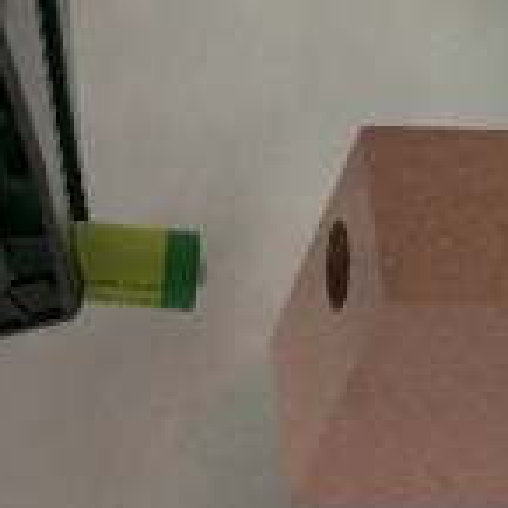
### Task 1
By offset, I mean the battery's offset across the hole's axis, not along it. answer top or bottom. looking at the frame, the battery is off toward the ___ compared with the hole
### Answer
bottom
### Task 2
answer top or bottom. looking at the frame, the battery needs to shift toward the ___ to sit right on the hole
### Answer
top
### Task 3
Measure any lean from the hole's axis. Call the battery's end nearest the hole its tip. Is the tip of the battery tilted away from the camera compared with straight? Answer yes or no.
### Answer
no
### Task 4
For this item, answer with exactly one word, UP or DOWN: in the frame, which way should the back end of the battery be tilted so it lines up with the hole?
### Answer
DOWN
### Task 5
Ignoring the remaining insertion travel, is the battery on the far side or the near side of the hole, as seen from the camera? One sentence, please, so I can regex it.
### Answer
It is on the far side.
